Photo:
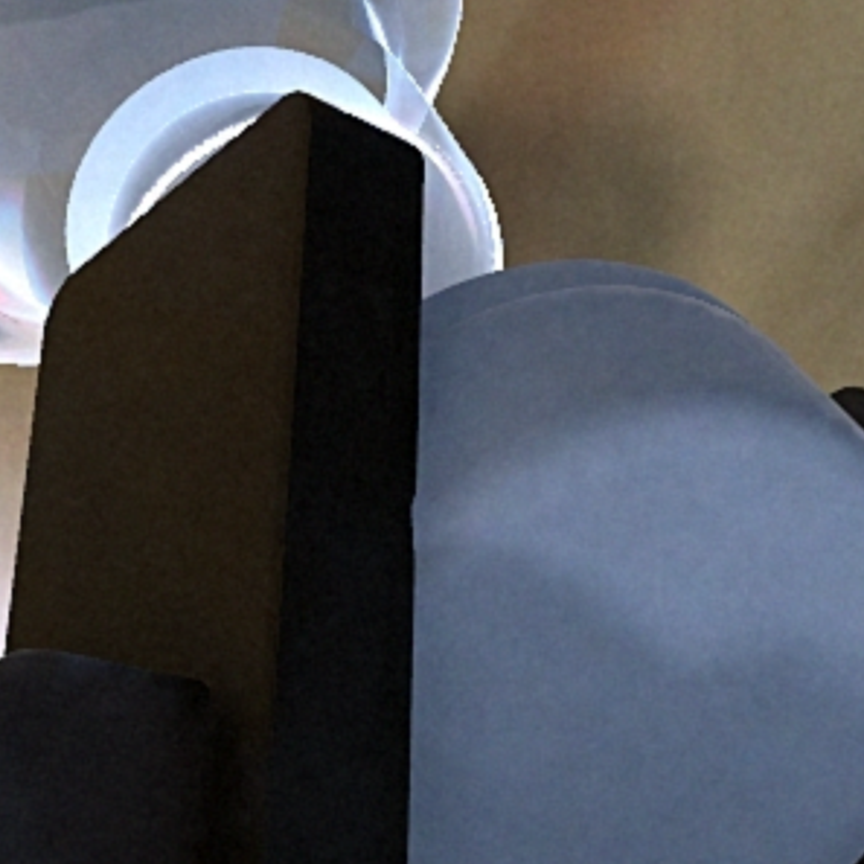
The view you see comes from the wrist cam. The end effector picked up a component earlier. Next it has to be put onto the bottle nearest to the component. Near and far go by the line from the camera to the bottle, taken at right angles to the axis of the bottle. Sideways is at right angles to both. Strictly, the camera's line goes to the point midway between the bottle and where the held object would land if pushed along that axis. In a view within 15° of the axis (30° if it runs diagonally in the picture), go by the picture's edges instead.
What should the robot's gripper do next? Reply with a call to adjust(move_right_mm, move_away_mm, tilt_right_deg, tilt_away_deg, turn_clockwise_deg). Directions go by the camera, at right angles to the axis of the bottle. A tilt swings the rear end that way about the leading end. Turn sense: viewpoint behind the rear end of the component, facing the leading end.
adjust(-1.6, -1.7, -1, 1, 0)

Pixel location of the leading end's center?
[527, 551]

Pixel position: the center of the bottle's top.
[299, 296]

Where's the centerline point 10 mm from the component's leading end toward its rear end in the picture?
[612, 660]

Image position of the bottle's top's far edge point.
[410, 444]

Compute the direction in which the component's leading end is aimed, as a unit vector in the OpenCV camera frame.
[-0.33, -0.29, 0.90]

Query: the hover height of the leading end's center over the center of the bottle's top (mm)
29.0

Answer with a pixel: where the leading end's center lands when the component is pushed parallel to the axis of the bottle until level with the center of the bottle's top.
[338, 300]

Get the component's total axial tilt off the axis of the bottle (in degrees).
1
